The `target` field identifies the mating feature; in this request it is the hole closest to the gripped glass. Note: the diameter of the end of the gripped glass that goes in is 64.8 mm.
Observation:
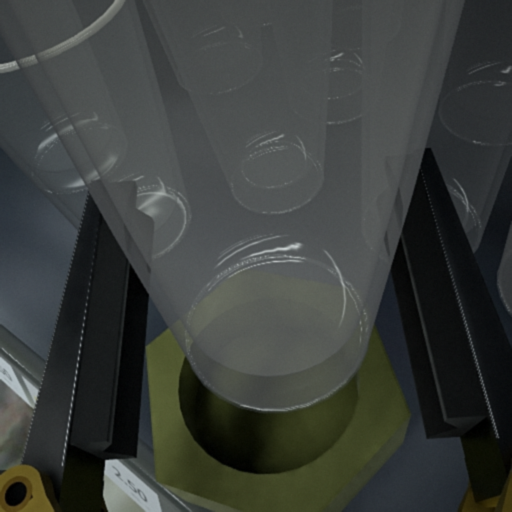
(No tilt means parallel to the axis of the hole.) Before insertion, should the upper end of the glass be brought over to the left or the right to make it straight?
left

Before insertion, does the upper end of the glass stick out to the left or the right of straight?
right

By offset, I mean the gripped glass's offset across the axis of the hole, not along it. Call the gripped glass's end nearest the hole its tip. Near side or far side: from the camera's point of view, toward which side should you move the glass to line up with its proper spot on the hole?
Near side

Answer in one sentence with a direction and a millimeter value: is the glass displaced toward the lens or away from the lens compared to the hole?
It is displaced 7 mm away from the lens.

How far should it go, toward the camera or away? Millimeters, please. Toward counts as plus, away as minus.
+7 mm

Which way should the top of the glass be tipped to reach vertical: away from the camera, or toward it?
toward

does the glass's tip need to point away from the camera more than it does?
yes

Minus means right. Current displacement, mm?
-8 mm

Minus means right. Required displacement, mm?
8 mm
